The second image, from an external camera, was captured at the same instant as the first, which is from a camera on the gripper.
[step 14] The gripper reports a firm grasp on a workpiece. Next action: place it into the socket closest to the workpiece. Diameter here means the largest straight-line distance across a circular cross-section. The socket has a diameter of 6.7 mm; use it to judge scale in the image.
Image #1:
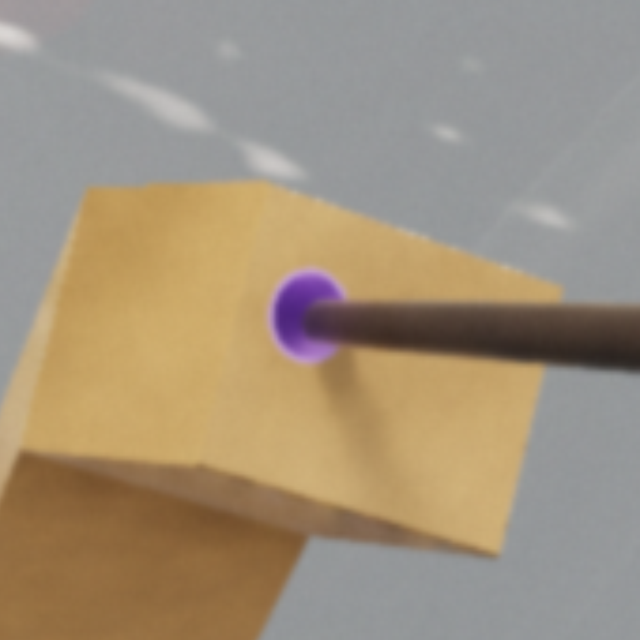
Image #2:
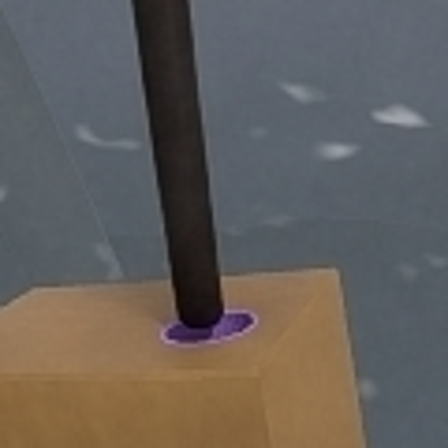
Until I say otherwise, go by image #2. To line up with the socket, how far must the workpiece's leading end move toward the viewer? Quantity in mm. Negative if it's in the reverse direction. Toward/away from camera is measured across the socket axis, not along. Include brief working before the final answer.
Image #2: leading end at (202, 324), socket at (209, 327)
Image #1: leading end at (316, 322), socket at (309, 316)
Let g be the gap along the axis, d the offset away from image #2's camera, and s the offset to the right in image #2
s ≈ -0.5 mm
In image #2 it looks 0.3 mm out along the axis: 0.96 g + 0.3 d = 0.3
In image #1 it looks 0.5 mm across the axis (down is positive): 0.99 d + 0.15 s = 0.5
Solving: g = 0.1 mm, d = 0.6 mm
Final answer: 0.6
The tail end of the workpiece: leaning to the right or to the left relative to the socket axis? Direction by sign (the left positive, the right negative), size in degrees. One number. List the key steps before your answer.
Leading end at (202, 324)
20 mm back along its center line: (168, 63)
If it were straight, that would be at (155, 65)
The difference has a component of 12.8 px to the right
At about 13.61 px/mm, that's 12.8 / 13.61 = 0.9 mm
Its tail end leans asin(0.9 / 20) = 3° that way, so its leading end points to the left
Final answer: -3
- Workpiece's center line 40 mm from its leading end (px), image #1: (603, 336)
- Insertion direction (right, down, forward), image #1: [-0.52, -0.02, 0.85]
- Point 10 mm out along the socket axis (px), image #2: (186, 199)
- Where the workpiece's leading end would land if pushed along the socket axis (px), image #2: (202, 326)
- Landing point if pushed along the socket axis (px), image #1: (315, 322)
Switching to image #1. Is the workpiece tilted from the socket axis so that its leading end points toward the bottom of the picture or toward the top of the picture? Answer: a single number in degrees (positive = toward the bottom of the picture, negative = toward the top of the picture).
-1
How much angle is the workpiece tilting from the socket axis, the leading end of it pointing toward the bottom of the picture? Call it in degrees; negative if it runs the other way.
-1
